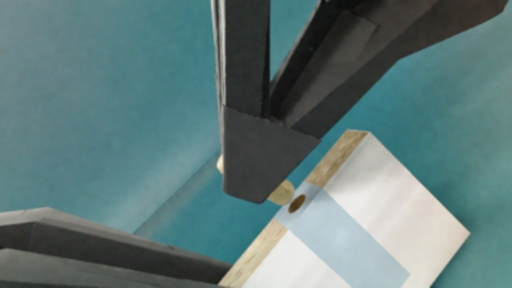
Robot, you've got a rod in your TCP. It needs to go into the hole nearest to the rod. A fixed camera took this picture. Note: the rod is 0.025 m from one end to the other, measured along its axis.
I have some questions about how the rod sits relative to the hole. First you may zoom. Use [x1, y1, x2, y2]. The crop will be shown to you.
[250, 150, 350, 250]
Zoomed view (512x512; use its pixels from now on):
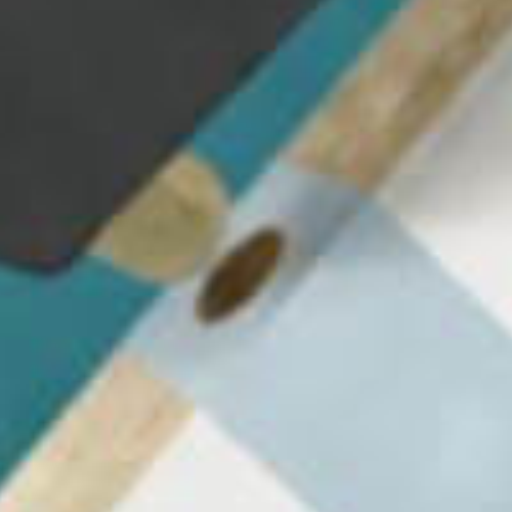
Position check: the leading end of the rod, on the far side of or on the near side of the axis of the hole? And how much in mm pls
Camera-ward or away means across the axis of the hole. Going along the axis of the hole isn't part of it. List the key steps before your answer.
Leading end at [196, 235], hole at [239, 275]
Gap along the axis ≈ 6.8 mm
Pushed straight in, it lands at [273, 302]
Its miss has a component of 43.0 px to the near side
Scale that way ≈ 6.38 px/mm
Offset = 43.0 / 6.38 = 6.7 mm
Answer: near side, 6.7 mm
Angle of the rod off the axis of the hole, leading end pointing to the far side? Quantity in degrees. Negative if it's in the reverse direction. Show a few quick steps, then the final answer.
If it were straight, the rod would be seen about 68° from end-on
It's seen about 63° from end-on
Its back end leans 68 - 63 = 5° to the near side, so its leading end points to the far side
Answer: 5
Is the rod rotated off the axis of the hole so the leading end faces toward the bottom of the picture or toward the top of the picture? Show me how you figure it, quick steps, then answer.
Leading end at [196, 235]
10 mm back along its center line: [66, 160]
If it were straight, that would be at [78, 132]
The difference has a component of 28.8 px toward the bottom of the picture
At about 16.69 px/mm, that's 28.8 / 16.69 = 1.7 mm
Its back end leans asin(1.7 / 10) = 10° that way, so its leading end points toward the top of the picture
Answer: up
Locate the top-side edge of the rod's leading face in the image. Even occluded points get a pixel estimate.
[230, 179]
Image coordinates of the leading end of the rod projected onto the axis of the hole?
[165, 211]
